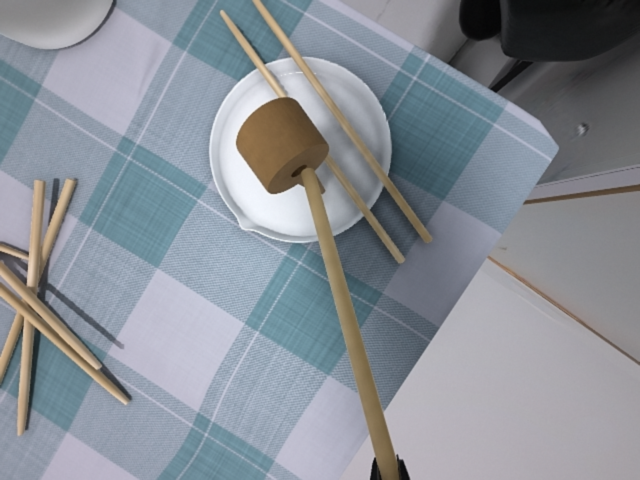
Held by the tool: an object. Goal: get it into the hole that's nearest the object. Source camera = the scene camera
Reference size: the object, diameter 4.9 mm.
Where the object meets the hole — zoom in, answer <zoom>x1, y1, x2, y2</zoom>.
<zoom>280, 120, 390, 230</zoom>
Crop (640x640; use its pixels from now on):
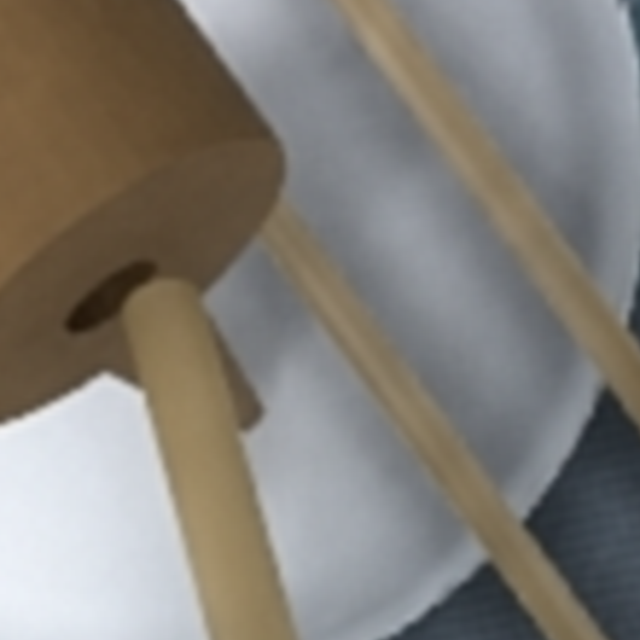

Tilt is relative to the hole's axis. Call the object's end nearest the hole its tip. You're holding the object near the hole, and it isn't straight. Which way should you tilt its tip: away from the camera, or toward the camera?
toward

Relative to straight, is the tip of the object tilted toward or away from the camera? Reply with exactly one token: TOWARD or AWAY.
AWAY

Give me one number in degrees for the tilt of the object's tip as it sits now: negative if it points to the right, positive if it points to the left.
-18°

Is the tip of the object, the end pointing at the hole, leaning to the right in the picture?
Yes

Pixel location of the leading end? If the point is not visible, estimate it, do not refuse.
[159, 298]

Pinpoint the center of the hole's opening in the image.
[111, 297]

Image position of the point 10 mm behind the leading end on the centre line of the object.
[198, 439]

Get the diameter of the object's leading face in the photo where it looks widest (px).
81

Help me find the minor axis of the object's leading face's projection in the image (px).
47

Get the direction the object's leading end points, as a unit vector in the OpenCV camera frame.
[-0.25, -0.93, 0.26]

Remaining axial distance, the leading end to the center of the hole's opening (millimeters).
2.1 mm

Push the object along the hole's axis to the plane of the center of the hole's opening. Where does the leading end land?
[140, 270]

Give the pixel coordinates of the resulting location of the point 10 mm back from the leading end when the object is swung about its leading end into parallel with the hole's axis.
[253, 429]

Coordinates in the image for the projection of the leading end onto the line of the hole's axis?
[130, 325]

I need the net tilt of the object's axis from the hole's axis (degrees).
26
